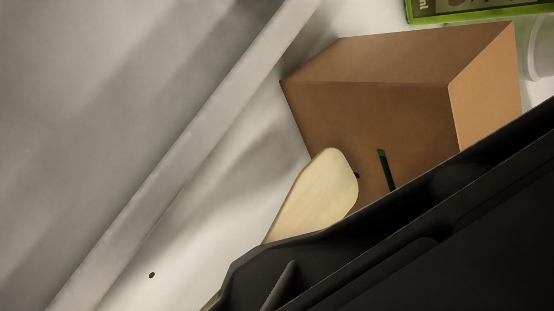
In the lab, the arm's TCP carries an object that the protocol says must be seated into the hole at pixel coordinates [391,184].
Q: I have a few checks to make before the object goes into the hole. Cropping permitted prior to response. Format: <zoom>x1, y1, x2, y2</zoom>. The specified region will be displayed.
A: <zoom>200, 50, 420, 270</zoom>
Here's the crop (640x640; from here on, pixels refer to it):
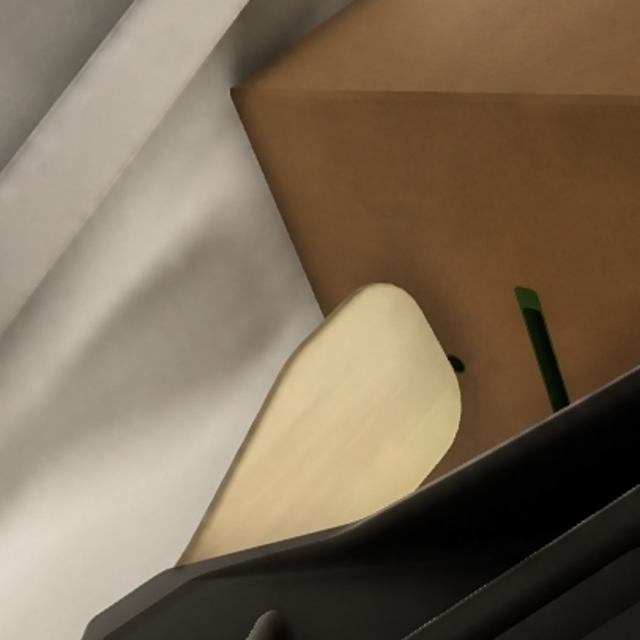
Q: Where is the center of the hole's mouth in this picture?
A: (556, 390)
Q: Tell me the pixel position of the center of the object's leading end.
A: (433, 338)
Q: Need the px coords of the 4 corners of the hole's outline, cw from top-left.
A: (521, 306), (540, 310), (588, 468), (571, 462)
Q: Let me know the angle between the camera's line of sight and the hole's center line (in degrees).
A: 56
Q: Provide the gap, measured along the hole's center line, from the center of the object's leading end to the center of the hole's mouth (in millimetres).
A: 6.1
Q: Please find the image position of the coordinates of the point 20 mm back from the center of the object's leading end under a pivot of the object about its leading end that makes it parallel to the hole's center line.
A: (343, 424)
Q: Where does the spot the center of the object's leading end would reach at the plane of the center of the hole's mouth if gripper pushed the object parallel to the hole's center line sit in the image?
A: (458, 313)
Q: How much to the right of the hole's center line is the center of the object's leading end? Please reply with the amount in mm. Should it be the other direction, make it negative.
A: -17.4
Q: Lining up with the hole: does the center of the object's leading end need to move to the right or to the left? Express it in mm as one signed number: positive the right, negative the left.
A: 17.4
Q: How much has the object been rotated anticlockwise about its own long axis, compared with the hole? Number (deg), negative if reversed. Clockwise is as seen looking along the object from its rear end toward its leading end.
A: 11
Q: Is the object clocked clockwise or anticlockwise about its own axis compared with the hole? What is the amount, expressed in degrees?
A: 11° anticlockwise
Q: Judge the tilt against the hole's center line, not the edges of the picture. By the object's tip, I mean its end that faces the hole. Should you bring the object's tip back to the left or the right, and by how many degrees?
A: The right, 3°
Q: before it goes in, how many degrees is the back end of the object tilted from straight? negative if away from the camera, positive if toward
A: +4°
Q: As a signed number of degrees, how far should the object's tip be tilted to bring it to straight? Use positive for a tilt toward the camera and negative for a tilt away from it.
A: +4°
